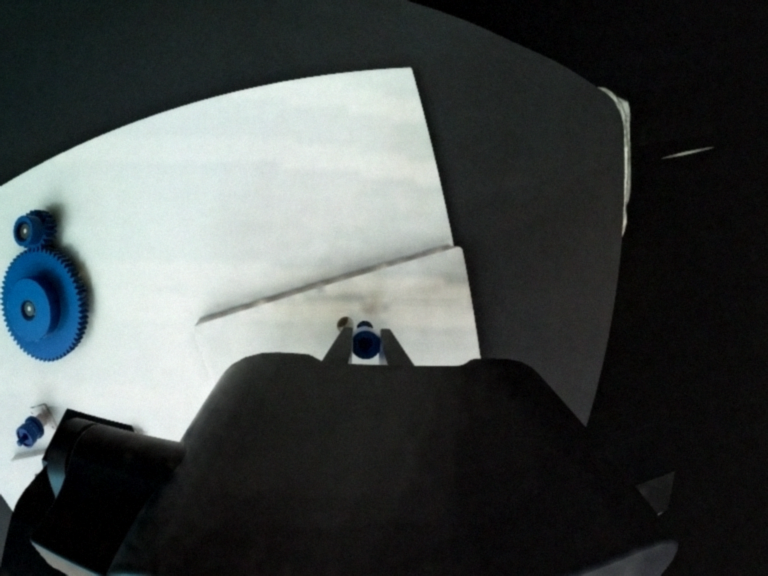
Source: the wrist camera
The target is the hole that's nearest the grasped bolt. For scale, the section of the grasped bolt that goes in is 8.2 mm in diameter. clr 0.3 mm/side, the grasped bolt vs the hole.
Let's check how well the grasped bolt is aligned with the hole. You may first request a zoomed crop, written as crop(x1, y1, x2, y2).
crop(320, 280, 420, 380)
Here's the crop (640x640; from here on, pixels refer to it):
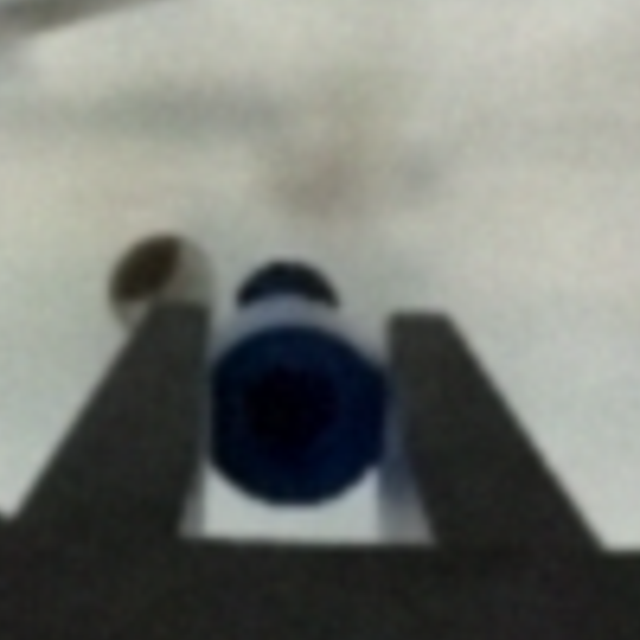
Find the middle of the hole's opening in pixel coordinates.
(166, 290)
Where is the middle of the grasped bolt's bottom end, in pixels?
(286, 311)
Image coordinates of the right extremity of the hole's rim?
(220, 285)
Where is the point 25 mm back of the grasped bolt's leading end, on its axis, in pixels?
(289, 401)
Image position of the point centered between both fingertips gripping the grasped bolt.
(276, 360)
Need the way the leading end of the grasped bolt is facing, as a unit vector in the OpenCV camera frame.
[-0.06, -0.13, 0.99]
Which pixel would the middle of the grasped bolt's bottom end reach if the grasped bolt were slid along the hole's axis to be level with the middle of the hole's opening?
(259, 287)
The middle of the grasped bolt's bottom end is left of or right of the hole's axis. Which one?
right
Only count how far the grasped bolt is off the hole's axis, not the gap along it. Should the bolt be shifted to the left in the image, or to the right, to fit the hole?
It should be shifted to the left.
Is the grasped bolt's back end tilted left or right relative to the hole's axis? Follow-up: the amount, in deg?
left, 15.7°
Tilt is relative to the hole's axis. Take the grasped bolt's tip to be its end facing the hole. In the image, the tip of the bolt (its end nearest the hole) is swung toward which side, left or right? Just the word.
right
